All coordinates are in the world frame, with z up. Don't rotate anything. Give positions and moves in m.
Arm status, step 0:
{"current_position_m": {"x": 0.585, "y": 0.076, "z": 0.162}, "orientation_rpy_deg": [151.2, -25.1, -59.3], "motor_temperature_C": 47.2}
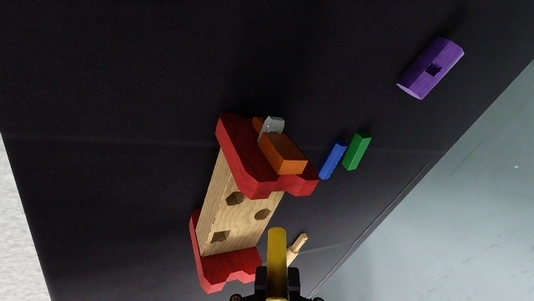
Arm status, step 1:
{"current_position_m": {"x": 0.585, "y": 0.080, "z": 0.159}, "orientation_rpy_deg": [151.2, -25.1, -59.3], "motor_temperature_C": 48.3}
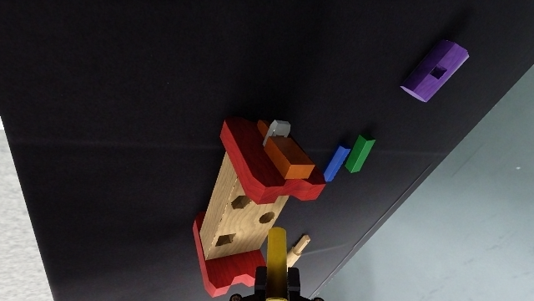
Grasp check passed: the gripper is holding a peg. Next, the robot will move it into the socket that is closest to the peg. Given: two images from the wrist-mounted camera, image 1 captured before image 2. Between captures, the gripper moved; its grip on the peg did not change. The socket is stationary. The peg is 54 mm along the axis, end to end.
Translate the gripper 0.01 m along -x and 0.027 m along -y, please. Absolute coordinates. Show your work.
Now at {"x": 0.585, "y": 0.080, "z": 0.159}
Move by {"x": -0.010, "y": -0.027, "z": 0.000}
x: 0.585 - 0.010 = 0.575
y: 0.080 - 0.027 = 0.053
z: 0.159 + 0.000 = 0.159
So: {"x": 0.575, "y": 0.053, "z": 0.159}
